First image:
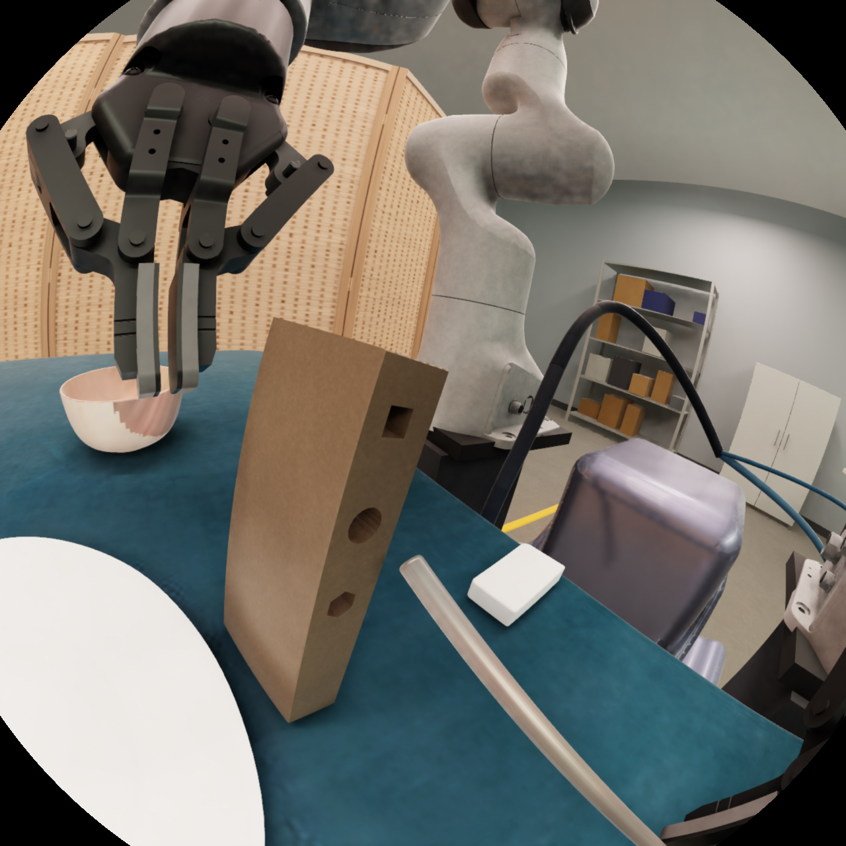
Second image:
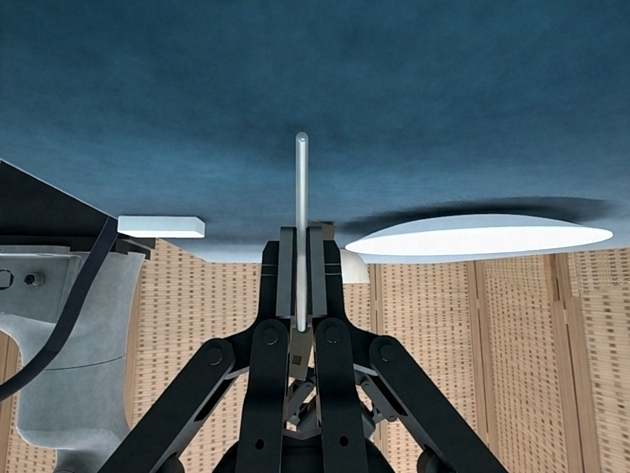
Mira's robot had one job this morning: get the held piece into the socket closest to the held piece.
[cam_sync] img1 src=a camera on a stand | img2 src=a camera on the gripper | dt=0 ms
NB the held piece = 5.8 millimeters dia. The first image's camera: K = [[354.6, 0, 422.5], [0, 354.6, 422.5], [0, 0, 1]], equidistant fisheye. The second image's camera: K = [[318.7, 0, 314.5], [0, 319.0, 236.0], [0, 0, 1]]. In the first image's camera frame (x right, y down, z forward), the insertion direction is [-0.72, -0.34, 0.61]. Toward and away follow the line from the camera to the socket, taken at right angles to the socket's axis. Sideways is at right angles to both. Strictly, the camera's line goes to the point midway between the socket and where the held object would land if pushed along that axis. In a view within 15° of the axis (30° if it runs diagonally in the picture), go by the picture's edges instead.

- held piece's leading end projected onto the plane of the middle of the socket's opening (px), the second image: [301, 325]
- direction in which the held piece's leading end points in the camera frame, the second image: [-0.04, 0.55, 0.83]
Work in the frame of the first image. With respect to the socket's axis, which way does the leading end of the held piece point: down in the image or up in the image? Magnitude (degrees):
17.5° up
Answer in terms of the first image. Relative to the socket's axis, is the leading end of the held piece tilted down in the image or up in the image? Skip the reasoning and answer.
up
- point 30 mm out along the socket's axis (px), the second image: [303, 334]
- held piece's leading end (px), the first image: [409, 560]
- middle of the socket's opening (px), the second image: [303, 327]
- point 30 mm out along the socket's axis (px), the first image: [467, 604]
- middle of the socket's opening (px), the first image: [365, 525]
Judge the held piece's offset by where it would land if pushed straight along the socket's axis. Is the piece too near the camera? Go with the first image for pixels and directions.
No
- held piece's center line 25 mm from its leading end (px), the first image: [476, 653]
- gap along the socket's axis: 13.2 mm
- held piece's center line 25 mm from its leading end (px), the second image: [301, 316]
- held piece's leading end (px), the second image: [301, 327]
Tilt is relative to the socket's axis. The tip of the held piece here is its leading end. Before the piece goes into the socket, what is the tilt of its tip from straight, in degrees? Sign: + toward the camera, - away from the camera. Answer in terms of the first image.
+19.3°
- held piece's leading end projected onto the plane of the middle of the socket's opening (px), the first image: [370, 529]
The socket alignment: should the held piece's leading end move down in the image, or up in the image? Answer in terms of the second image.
down
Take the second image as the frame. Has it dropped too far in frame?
No
